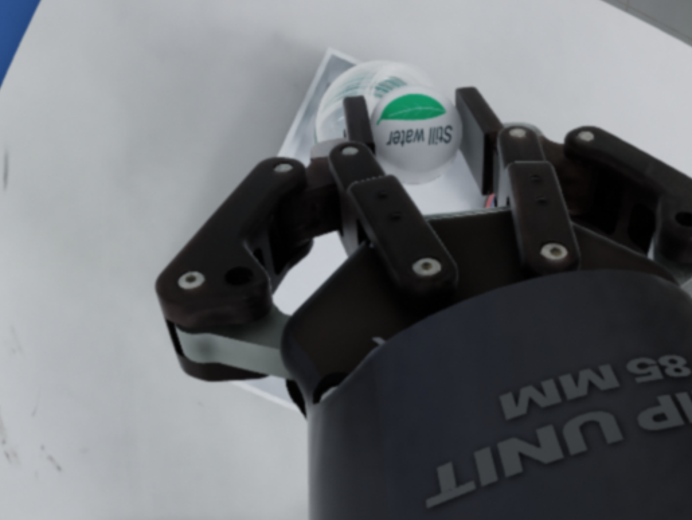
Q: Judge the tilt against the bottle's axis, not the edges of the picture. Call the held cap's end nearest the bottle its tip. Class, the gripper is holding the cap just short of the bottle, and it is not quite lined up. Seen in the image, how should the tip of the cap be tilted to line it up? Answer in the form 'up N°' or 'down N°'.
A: up 12°
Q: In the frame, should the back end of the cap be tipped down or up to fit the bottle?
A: down
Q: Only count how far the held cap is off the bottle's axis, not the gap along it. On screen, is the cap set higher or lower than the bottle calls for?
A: lower
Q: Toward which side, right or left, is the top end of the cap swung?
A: left
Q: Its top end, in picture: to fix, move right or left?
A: right
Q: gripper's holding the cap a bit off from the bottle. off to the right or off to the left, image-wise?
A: to the right
